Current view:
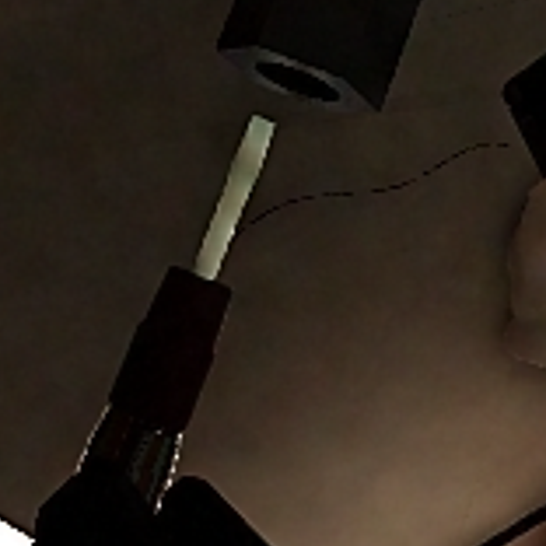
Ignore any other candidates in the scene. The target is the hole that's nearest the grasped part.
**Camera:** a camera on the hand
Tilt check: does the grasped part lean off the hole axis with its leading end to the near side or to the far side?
Near side

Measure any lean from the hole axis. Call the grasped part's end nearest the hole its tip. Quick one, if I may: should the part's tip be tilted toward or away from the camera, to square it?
Away
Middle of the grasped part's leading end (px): [264, 119]
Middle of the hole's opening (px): [296, 81]
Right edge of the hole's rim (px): [340, 98]
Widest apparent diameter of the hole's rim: 93 px
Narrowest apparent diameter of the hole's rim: 22 px
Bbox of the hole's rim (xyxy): [253, 61, 340, 100]
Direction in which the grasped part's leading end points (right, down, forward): [0.37, -0.92, 0.12]
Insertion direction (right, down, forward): [0.37, -0.91, 0.19]
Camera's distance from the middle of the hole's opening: 14.2 cm
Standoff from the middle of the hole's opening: 0.0060 m
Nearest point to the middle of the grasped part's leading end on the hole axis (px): [280, 123]
